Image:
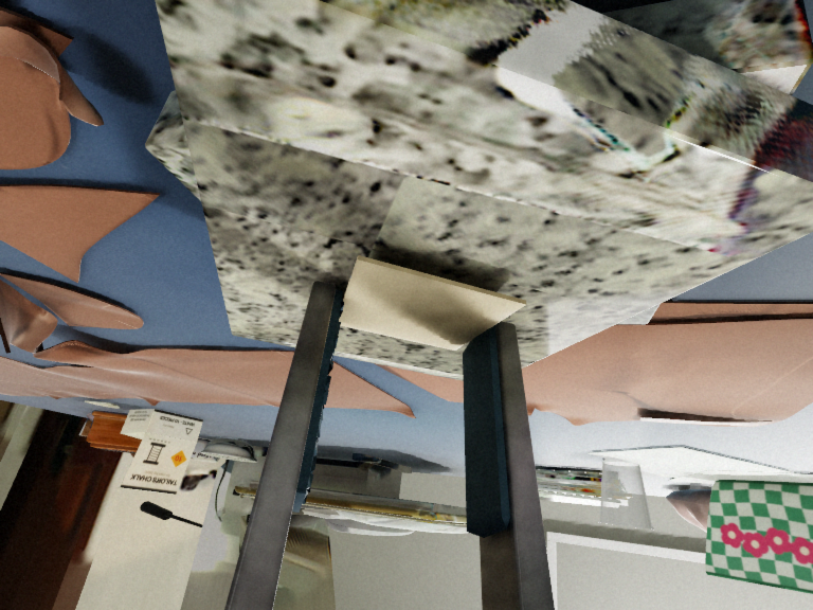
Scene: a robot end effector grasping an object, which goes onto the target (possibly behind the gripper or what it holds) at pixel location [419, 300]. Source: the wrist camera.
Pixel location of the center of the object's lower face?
(418, 305)

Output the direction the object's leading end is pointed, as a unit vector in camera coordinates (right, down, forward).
[0.13, -0.93, 0.35]

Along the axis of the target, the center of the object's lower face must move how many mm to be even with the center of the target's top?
2 mm

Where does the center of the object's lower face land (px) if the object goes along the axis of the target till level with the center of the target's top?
(419, 298)

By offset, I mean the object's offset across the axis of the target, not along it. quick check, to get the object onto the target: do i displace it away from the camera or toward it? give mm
away from the camera, 1 mm

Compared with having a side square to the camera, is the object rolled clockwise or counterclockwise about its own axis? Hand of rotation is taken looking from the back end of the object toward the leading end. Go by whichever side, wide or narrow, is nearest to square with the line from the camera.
Clockwise

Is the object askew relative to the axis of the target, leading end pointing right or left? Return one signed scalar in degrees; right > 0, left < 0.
0.8

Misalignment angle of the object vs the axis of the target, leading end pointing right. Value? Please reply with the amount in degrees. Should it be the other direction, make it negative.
0.8
